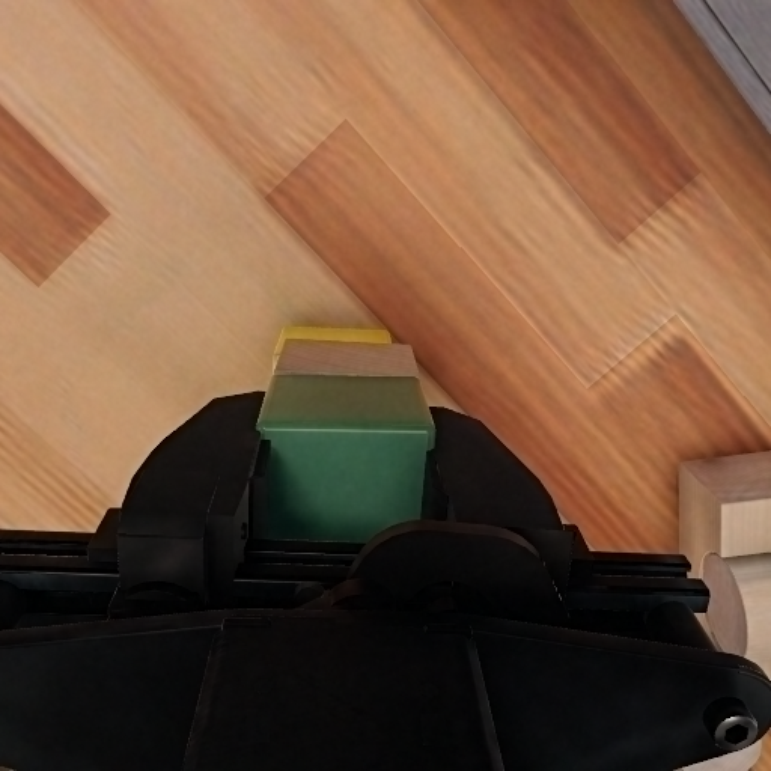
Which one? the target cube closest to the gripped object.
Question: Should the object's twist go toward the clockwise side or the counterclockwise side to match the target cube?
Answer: clockwise

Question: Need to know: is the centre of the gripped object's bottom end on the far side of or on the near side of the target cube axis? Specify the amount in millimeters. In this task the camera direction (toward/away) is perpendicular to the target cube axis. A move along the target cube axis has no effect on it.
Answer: near side, 2 mm

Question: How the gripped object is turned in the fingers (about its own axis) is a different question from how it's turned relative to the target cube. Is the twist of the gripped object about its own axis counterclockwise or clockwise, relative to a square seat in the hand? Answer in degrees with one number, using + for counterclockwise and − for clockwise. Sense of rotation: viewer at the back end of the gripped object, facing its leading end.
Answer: 2
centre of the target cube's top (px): (344, 442)
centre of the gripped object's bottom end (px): (344, 445)
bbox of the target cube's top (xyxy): [269, 370, 421, 509]
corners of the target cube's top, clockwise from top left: (273, 370), (421, 378), (411, 509), (269, 503)
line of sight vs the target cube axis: 21°
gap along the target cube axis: 8 mm
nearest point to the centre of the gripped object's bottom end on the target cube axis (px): (343, 456)
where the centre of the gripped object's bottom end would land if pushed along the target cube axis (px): (344, 430)
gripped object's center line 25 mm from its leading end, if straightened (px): (343, 498)
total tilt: 1°
